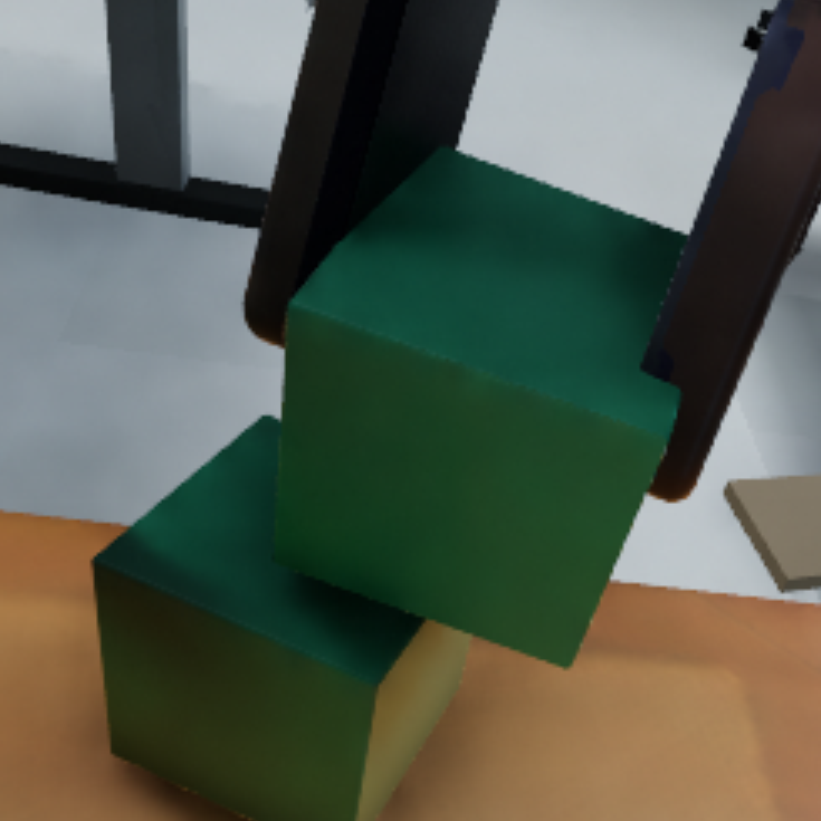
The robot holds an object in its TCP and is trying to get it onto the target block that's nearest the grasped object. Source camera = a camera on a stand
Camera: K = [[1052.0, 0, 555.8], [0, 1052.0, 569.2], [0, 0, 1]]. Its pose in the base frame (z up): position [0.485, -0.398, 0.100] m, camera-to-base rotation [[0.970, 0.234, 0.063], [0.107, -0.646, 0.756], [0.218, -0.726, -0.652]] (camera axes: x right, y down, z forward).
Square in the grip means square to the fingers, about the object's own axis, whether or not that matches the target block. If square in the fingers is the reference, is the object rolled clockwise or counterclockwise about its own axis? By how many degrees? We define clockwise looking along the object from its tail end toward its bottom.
6° counterclockwise

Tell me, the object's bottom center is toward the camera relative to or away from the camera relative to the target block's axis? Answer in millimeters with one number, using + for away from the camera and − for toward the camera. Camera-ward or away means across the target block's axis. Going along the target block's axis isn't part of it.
3

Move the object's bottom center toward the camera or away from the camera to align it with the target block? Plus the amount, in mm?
3 mm toward

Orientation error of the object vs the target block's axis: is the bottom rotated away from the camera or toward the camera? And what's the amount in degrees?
7° away

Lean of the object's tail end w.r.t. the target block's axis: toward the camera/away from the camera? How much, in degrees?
7° toward

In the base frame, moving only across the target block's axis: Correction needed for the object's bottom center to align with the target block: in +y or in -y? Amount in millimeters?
4 mm -y

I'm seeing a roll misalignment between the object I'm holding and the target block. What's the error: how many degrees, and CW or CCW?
7° CCW

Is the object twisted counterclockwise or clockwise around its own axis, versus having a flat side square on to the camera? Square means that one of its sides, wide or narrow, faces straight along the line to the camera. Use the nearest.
Clockwise

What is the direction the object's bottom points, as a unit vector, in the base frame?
[-0.03, 0.12, -0.99]

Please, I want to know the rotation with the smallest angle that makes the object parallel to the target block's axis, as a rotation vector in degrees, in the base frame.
[-7, -2, 0]

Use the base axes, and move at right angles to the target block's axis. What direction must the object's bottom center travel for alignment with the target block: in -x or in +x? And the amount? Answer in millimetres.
14 mm -x
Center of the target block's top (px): (313,531)
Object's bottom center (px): (468,515)
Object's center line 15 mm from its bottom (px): (497,403)
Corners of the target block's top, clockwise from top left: (85,558), (264,409), (505,509), (377,688)
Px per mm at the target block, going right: 10.3
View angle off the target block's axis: 49°
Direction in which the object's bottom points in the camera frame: [-0.23, 0.64, 0.73]
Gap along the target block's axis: 3 mm
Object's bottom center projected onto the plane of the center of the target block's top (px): (463,538)
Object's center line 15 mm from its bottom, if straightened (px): (495,391)
